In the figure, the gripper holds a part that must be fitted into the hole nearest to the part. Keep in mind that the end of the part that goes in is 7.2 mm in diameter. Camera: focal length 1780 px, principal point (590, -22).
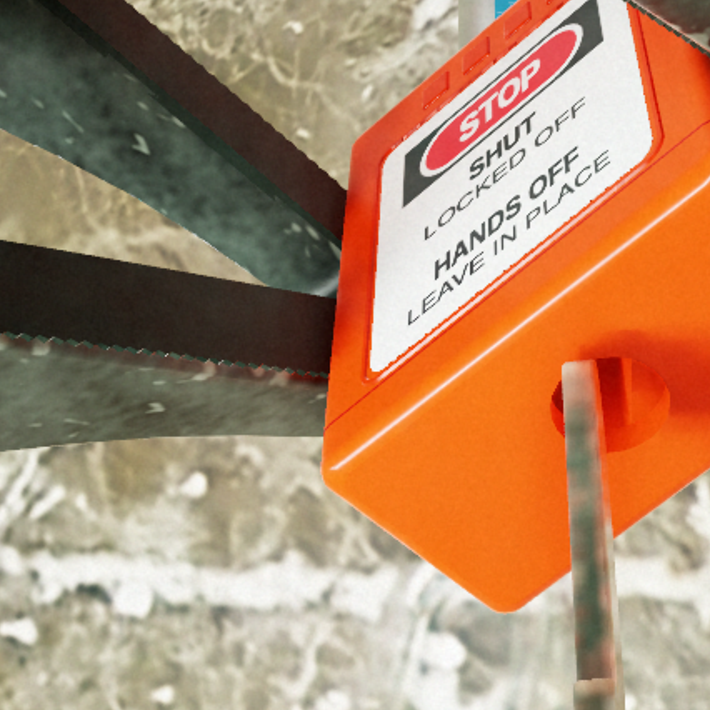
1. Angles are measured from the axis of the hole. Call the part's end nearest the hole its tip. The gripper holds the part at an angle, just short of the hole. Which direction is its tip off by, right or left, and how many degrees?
Right, 2 degrees
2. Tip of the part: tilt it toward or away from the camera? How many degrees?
Away, 4°
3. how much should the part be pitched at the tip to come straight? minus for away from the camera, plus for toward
-4°
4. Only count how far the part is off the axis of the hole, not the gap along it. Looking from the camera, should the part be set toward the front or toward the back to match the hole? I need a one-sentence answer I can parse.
It should be set toward the back.
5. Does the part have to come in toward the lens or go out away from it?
out
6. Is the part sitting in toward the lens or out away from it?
in
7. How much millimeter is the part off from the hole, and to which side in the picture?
1.7 mm to the left
